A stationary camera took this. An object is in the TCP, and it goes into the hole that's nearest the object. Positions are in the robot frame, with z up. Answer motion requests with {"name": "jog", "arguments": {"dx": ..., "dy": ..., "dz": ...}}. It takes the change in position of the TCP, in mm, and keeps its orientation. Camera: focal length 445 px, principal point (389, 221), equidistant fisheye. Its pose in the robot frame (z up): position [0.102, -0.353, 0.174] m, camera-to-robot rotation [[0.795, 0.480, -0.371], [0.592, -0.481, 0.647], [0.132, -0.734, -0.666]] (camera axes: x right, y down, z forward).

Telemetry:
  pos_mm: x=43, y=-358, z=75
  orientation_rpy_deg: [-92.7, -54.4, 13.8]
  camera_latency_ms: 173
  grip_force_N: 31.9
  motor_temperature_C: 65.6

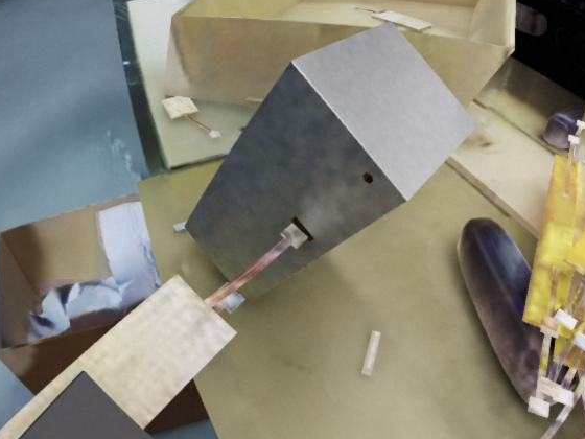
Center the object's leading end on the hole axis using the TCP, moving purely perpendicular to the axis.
{"name": "jog", "arguments": {"dx": 0, "dy": 0, "dz": 0}}
